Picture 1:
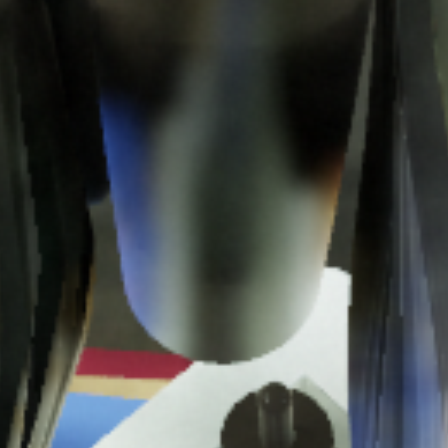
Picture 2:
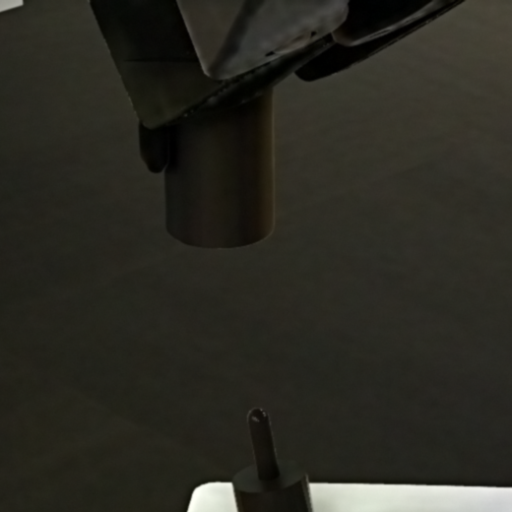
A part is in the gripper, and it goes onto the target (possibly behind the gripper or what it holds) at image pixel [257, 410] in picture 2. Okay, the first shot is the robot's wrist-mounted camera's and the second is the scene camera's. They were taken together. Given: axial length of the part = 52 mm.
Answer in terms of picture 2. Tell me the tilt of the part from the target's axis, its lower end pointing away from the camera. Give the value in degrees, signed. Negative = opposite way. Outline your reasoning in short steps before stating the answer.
Lower end at [220, 228]
10 mm back along its center line: [218, 146]
If it were straight, that would be at [218, 147]
The difference has a component of 0.8 px away from the camera
At about 3.53 px/mm, that's 0.8 / 3.53 = 0.2 mm
Its upper end leans asin(0.2 / 10) = 1° that way, so its lower end points towards the camera
Answer: -1

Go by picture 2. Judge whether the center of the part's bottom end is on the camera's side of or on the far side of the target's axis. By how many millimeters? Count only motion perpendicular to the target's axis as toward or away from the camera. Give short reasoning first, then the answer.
Picture 2: lower end at [220, 228], target at [257, 410]
Picture 1: lower end at [222, 270], target at [275, 394]
Let g be the gap along the axis, d the offset away from picture 2's camera, and s the offset to the right in picture 2
s ≈ -4.0 mm
In picture 2 it looks 20.9 mm out along the axis: 0.88 g + 0.48 d = 20.9
In picture 1 it looks 7.4 mm out along the axis: 0.24 g + 0.76 d - 0.6 s = 7.4
Solving: g = 24.4 mm, d = -1.1 mm
Answer: 1.1 mm to the camera's side

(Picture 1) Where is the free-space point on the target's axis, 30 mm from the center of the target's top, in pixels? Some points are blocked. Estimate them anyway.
[285, 269]

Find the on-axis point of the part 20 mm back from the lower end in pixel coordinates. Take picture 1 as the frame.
[224, 141]

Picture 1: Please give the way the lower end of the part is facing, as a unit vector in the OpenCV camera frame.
[0.03, 0.37, 0.93]

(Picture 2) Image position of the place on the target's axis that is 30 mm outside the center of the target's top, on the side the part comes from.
[254, 179]

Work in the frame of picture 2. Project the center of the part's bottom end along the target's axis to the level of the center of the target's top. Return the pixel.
[224, 415]

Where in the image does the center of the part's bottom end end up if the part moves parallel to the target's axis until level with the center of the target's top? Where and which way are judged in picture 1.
[225, 371]

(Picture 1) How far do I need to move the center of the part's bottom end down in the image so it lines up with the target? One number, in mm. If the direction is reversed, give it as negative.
1.8

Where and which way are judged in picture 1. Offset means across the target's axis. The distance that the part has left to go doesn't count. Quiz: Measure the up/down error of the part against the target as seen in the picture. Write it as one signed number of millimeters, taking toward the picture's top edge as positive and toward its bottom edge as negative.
+1.8 mm

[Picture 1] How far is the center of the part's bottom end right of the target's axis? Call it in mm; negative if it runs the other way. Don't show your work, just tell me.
-3.7
